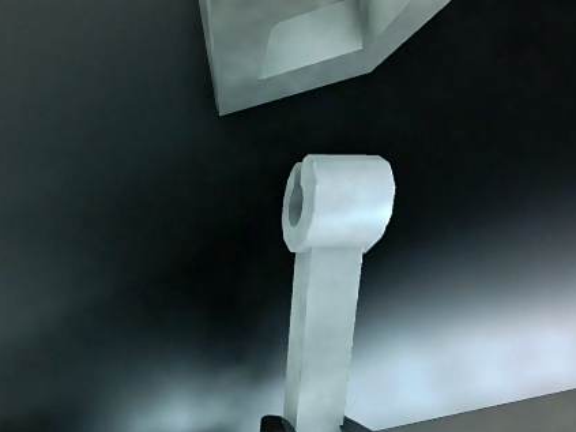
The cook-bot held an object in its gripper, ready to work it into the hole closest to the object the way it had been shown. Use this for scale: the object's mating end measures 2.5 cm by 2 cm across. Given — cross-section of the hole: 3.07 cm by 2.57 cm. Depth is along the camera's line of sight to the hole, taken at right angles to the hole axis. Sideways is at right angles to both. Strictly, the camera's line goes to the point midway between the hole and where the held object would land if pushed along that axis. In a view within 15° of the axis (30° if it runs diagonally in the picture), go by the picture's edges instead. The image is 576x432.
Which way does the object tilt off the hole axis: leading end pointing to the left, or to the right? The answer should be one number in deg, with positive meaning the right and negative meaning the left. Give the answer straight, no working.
10
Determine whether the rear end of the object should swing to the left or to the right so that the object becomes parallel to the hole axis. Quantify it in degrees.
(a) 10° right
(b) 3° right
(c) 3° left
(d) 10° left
a
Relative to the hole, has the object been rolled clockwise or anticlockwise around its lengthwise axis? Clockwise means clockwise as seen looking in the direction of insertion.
clockwise
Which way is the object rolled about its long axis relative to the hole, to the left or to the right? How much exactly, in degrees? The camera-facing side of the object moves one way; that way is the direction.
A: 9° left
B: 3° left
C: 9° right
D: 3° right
C
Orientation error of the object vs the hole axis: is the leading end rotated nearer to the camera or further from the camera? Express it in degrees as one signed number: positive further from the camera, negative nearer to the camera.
11
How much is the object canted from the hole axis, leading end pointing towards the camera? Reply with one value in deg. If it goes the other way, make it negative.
-11
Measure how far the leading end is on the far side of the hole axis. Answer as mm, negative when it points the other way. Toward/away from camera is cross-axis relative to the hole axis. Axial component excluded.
19.7
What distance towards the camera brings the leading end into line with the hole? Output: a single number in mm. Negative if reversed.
19.7
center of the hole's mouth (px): [328, 37]
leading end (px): [336, 159]
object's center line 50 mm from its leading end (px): [319, 339]
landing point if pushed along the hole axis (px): [328, 63]
